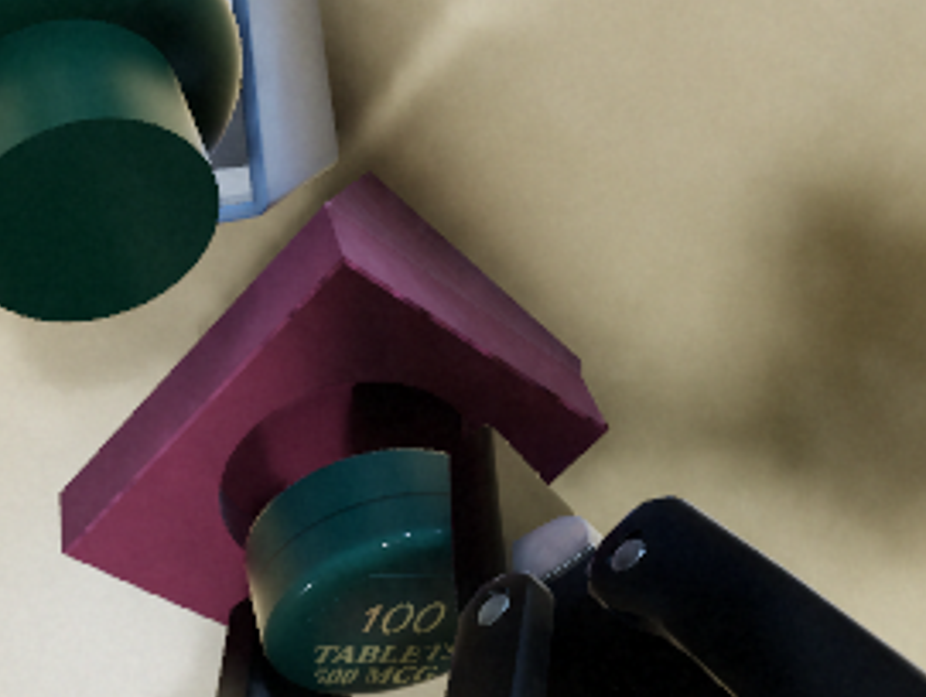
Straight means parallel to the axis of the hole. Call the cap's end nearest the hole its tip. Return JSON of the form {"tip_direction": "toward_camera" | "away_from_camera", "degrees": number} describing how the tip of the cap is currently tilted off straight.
{"tip_direction": "toward_camera", "degrees": 7.7}

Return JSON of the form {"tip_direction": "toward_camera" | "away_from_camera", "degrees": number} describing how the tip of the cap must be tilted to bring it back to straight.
{"tip_direction": "away_from_camera", "degrees": 7.7}

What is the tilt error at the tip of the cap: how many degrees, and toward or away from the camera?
7.7° toward the camera
